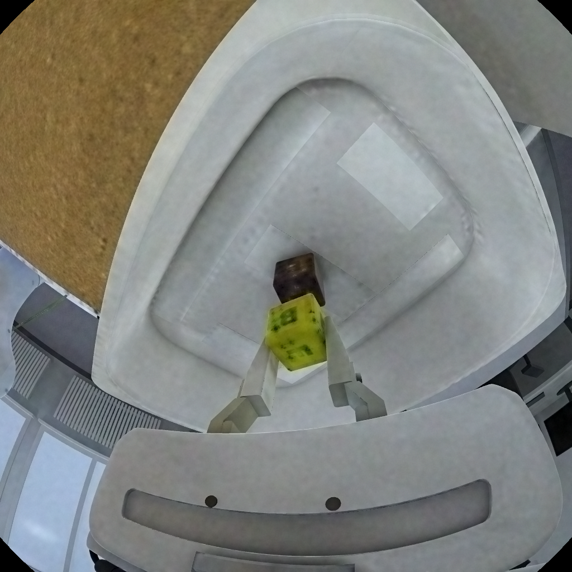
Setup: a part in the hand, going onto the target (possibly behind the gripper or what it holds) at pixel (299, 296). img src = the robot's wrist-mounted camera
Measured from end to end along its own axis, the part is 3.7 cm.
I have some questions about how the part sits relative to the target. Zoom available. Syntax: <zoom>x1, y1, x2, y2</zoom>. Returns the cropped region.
<zoom>230, 240, 380, 390</zoom>
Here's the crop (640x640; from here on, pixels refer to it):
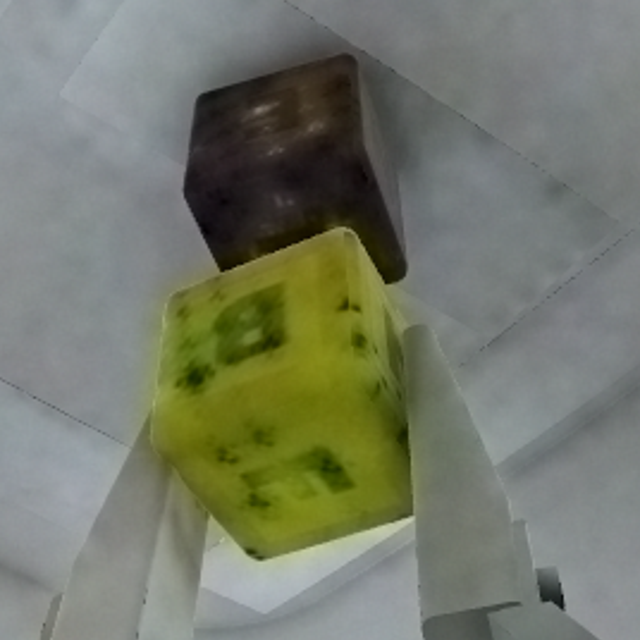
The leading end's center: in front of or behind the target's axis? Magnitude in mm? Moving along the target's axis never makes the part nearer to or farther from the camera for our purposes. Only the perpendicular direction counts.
0 mm
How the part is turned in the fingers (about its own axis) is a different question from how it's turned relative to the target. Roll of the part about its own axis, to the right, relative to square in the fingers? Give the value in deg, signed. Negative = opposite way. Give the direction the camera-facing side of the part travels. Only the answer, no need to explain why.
-10.8
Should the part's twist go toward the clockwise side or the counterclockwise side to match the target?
clockwise
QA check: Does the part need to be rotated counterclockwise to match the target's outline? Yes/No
No
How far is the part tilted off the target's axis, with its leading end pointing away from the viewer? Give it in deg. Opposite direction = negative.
1.2
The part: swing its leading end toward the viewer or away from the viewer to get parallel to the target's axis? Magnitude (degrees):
toward, 1.2°
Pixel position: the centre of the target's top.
[298, 240]
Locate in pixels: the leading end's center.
[299, 324]
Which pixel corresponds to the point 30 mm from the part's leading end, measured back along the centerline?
[301, 450]
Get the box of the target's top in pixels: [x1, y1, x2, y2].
[181, 147, 408, 322]
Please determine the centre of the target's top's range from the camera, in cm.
21.9 cm
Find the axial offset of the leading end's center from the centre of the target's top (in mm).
23 mm
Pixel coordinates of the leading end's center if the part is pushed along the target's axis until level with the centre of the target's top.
[299, 241]
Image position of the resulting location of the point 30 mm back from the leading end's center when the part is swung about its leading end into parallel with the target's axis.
[298, 453]
